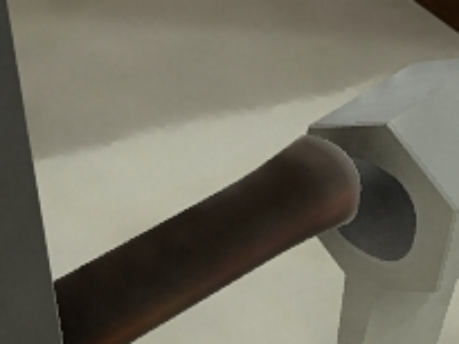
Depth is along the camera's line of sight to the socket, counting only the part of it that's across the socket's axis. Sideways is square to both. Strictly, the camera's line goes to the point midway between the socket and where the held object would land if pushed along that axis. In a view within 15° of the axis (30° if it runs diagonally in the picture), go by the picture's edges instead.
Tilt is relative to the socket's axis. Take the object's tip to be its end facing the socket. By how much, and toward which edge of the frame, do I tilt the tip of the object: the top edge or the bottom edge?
2.1° toward the top edge

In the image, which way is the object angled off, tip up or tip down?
Tip down

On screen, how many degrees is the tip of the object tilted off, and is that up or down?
2.1°, down

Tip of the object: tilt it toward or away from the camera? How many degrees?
Away, 3.4°

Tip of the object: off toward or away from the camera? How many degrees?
Toward, 3.4°

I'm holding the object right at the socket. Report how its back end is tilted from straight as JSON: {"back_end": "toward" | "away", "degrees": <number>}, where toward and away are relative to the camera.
{"back_end": "away", "degrees": 3.4}

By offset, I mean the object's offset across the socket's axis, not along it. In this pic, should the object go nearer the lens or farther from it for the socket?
Farther

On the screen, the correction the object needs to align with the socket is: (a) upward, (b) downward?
(b) downward

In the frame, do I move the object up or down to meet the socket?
down
